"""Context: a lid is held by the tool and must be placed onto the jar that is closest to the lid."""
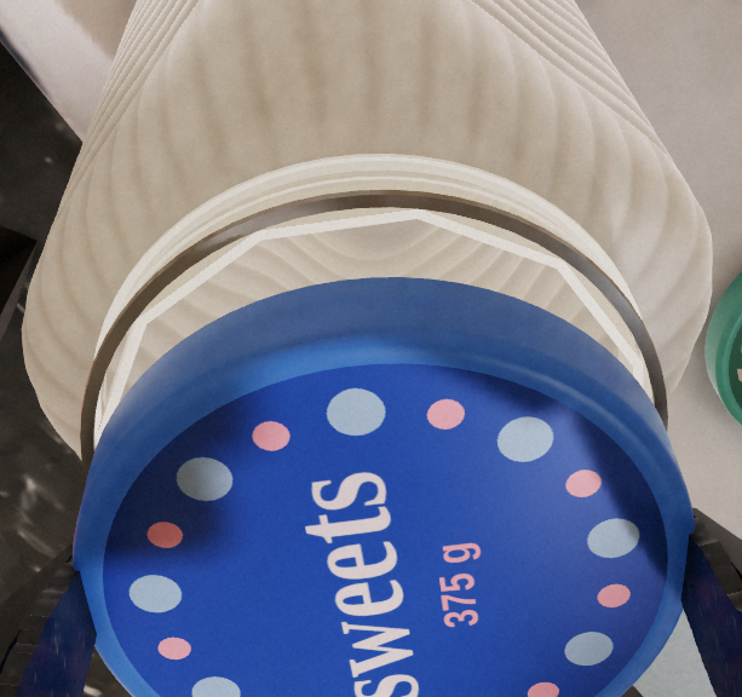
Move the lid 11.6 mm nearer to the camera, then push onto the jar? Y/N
Yes. It's already straight, so go ahead.
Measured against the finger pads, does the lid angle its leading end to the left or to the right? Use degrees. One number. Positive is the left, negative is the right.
0
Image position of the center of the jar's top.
(378,460)
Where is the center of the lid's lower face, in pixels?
(384,532)
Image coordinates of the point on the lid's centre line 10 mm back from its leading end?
(387,580)
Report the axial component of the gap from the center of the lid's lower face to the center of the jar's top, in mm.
2.7 mm
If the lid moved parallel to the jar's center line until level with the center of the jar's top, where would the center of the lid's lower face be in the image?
(383,520)
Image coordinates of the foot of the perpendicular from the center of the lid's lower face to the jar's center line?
(379,472)
